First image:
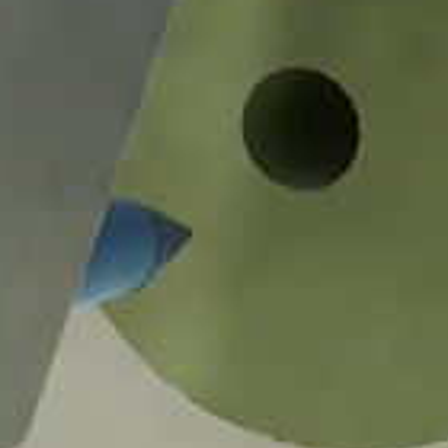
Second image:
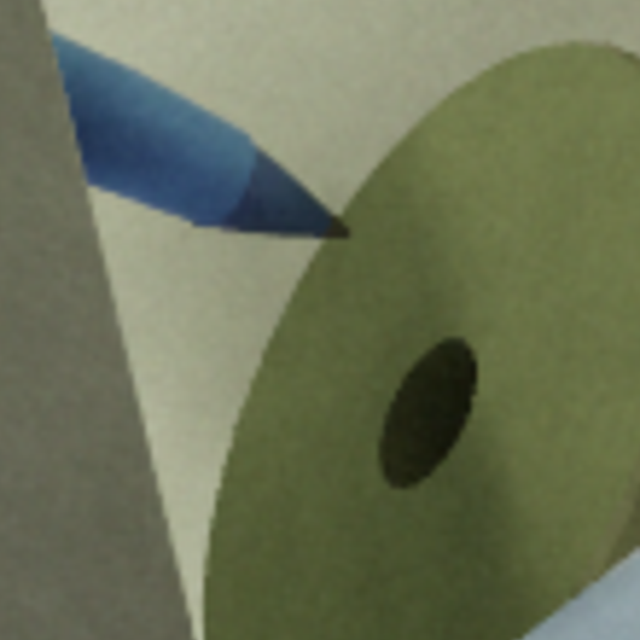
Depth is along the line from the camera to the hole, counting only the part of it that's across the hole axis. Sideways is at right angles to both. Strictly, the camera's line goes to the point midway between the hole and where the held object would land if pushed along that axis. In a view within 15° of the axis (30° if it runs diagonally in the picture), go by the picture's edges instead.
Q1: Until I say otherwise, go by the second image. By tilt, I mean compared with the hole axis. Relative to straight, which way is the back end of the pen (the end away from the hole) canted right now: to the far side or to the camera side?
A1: Camera side
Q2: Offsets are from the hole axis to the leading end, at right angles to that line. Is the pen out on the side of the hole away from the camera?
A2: Yes
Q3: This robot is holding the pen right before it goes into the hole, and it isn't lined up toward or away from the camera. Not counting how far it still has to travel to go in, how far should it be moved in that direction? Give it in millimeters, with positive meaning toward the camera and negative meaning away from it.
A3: +4.6 mm
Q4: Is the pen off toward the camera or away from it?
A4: away
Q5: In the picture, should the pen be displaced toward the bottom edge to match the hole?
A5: Yes
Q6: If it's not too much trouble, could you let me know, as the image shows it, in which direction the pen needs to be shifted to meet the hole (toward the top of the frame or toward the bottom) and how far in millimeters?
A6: Toward the bottom of the frame, 7.2 mm
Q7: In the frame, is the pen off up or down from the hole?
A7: up
